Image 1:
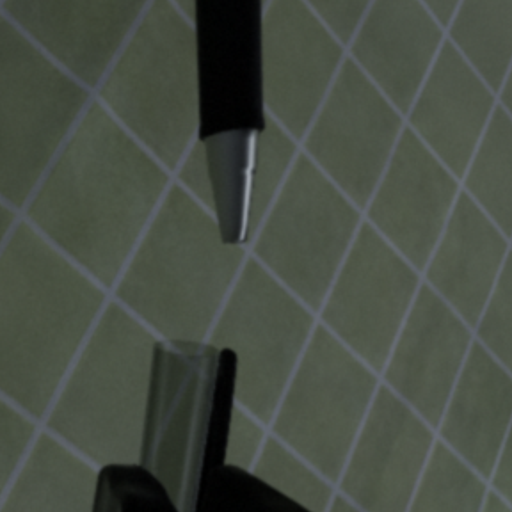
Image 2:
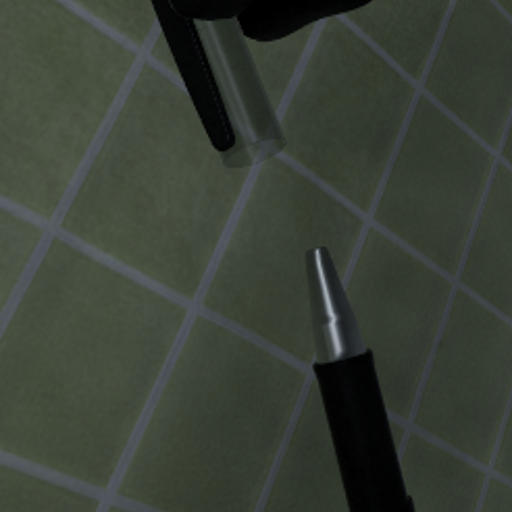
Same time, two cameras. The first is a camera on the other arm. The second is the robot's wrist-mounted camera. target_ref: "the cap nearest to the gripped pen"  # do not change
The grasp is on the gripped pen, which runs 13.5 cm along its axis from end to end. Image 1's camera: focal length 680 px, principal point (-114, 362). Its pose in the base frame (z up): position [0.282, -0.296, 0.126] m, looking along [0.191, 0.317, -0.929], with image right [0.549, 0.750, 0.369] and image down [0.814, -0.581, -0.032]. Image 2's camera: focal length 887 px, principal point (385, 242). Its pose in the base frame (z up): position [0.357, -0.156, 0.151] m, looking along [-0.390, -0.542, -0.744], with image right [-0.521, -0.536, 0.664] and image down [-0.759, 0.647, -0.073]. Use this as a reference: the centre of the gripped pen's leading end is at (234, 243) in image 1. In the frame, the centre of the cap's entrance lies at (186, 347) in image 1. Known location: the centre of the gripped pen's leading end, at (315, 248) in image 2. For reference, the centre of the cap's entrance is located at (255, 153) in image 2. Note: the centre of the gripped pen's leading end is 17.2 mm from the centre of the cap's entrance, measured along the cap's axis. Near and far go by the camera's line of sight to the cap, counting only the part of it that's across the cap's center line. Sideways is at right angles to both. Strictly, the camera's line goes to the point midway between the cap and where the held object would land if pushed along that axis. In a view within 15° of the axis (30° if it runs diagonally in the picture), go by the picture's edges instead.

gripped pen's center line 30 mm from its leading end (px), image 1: (228, 29)
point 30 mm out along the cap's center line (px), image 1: (214, 150)
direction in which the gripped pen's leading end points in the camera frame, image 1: [0.07, 0.99, 0.08]
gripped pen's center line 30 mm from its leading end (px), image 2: (367, 459)
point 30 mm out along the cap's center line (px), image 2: (330, 345)
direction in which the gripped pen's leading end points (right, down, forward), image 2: [-0.24, -0.97, 0.00]
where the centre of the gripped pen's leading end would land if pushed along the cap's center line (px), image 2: (271, 137)
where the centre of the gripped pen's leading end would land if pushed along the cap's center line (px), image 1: (216, 356)
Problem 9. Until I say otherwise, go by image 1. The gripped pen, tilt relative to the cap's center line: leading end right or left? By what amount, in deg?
right, 9°
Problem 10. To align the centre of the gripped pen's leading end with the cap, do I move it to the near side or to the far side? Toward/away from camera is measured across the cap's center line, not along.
far side
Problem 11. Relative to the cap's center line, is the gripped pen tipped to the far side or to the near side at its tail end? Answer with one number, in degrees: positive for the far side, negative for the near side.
9
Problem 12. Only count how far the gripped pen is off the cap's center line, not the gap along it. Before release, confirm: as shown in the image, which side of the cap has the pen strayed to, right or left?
Right
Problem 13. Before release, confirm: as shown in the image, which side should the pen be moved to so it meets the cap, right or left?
Left
